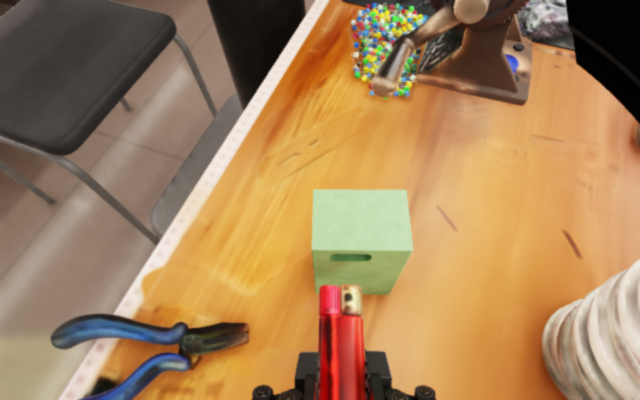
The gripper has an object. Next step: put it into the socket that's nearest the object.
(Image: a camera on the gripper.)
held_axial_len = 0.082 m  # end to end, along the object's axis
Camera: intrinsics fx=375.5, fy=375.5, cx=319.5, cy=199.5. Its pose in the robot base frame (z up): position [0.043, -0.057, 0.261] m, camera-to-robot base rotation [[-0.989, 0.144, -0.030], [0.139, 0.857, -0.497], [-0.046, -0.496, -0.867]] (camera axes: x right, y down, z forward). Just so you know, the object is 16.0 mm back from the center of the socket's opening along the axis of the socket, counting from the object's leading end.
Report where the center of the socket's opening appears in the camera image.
(350, 257)
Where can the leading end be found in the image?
(340, 286)
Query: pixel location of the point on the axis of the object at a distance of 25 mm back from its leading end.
(340, 337)
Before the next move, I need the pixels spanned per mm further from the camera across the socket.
0.7
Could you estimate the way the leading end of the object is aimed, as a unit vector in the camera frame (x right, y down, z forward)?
[0.02, -0.82, 0.58]
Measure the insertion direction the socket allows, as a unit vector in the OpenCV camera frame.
[0.01, -0.87, 0.50]
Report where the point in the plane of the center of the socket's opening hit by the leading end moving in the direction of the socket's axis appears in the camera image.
(339, 256)
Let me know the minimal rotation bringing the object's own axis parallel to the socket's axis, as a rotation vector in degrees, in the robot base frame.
[-6, 1, 0]
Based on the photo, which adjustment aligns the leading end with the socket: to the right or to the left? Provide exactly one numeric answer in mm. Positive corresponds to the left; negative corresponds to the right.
-5.7
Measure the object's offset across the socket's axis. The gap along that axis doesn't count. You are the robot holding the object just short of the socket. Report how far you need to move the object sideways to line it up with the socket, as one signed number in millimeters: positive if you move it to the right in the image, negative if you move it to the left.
+5.7 mm
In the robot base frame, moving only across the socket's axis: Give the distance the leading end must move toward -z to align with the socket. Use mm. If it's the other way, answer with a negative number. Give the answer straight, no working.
1.7
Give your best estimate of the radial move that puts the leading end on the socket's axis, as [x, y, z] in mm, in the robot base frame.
[-5.7, 0.9, -1.7]
